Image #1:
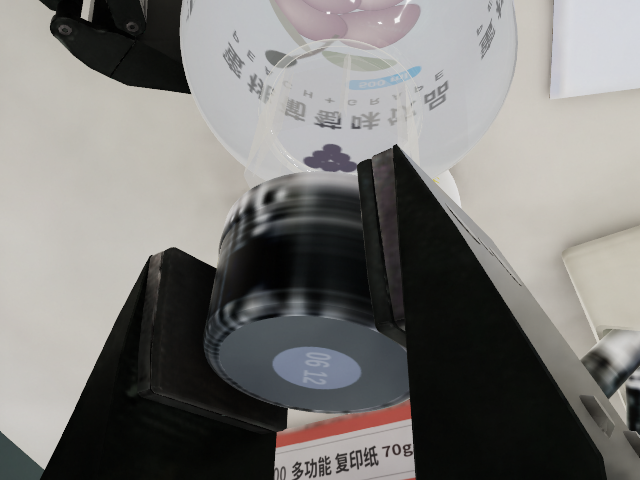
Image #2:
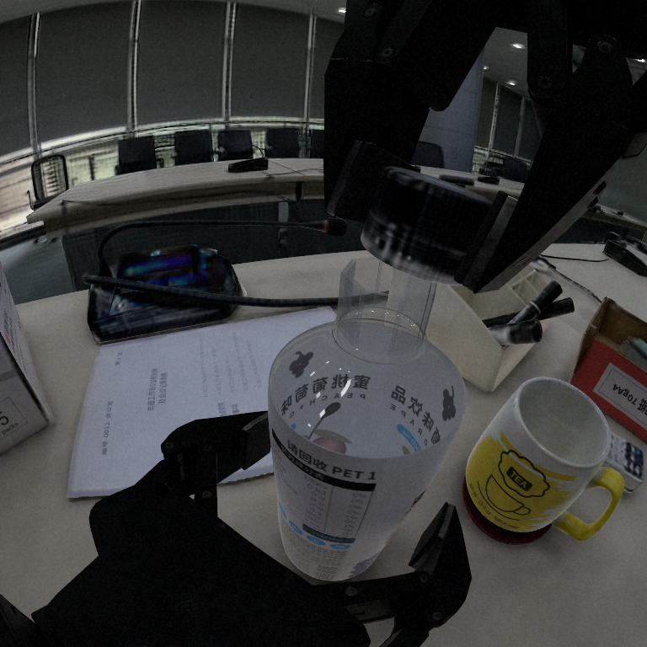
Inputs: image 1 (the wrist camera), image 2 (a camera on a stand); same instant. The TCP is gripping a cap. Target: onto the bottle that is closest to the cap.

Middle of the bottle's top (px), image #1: (332, 185)
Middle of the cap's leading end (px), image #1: (329, 246)
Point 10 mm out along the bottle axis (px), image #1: (328, 231)
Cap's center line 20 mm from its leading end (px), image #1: (315, 367)
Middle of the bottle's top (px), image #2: (390, 275)
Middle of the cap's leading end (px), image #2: (418, 256)
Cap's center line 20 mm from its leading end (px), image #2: (442, 184)
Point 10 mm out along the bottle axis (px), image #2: (396, 239)
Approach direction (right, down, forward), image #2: [-0.06, 0.83, 0.55]
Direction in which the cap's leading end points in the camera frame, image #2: [-0.21, 0.81, 0.55]
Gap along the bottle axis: 6 mm
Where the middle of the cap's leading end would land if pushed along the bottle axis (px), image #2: (414, 275)
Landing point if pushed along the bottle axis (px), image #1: (332, 221)
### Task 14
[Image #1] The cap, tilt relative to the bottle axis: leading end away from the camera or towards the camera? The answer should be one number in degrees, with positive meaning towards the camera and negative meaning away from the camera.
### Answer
8.3
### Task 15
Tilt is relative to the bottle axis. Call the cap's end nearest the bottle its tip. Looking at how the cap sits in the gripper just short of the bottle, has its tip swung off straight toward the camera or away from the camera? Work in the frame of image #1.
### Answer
Its tip has swung 8.3° toward the camera.
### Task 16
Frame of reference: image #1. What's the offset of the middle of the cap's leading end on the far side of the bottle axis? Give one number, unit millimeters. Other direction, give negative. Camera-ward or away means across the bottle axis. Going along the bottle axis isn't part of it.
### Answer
7
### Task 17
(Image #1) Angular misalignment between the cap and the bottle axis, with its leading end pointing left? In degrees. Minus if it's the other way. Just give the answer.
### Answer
-1.1
